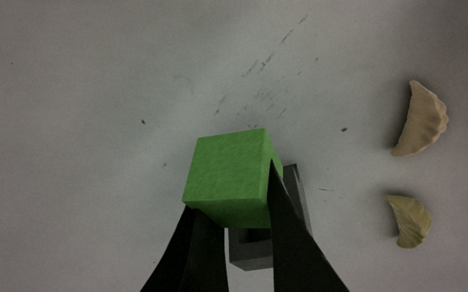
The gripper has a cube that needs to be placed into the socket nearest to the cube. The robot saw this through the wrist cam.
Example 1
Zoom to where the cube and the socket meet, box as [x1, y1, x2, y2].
[190, 120, 340, 270]
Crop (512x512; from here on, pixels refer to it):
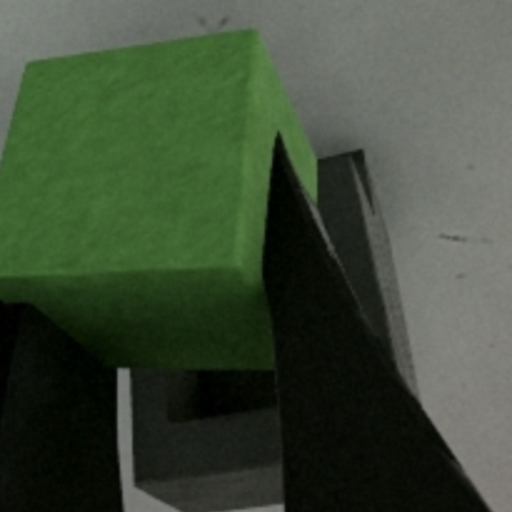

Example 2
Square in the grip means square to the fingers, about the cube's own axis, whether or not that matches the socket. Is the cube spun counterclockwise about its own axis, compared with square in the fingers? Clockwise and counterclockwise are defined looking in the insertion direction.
No

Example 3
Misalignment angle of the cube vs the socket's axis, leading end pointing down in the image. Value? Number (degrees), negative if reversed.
1

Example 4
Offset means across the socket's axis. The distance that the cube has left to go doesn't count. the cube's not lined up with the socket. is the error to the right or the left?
to the right

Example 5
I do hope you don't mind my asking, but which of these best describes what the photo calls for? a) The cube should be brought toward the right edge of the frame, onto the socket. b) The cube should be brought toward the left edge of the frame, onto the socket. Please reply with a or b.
b

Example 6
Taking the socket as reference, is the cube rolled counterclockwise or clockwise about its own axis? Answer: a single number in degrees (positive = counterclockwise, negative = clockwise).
-10

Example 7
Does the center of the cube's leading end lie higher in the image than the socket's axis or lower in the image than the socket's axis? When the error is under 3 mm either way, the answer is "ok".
Lower

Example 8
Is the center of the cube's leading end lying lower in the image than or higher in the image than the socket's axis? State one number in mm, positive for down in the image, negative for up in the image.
5.0
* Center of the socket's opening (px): x=249, y=317
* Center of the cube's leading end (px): x=205, y=262
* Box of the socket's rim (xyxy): [157, 218, 359, 424]
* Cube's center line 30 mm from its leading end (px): x=129, y=164
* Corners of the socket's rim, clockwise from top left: x=157, y=255, x=325, y=218, x=359, y=393, x=167, y=424
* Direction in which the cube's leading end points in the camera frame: [0.37, 0.57, 0.74]
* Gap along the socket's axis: 36.2 mm
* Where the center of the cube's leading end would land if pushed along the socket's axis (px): x=268, y=341
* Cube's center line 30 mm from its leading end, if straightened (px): x=130, y=167
